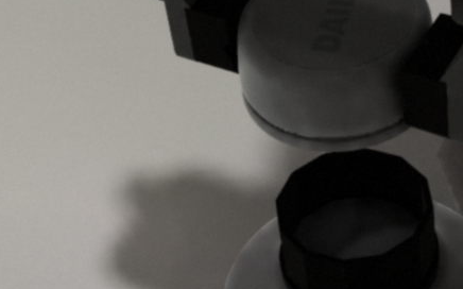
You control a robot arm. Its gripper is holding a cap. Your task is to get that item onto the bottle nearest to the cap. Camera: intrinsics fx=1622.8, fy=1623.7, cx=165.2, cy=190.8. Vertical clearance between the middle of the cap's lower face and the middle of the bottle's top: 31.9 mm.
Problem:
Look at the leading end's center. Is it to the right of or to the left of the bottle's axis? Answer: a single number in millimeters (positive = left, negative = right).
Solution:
0

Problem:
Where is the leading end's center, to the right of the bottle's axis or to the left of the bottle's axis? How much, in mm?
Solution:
0 mm

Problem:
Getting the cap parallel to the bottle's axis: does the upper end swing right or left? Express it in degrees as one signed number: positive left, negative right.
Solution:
0

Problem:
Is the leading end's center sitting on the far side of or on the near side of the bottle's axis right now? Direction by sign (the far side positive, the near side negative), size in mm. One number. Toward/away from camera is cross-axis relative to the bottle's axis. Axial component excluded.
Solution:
+4
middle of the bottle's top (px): (353, 204)
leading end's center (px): (339, 84)
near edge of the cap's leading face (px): (346, 153)
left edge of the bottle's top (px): (274, 212)
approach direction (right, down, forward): [0.15, 0.68, 0.72]
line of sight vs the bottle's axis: 43 degrees
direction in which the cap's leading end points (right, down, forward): [0.15, 0.68, 0.71]
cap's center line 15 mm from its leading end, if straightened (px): (333, 29)
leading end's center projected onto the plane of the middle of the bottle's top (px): (350, 189)
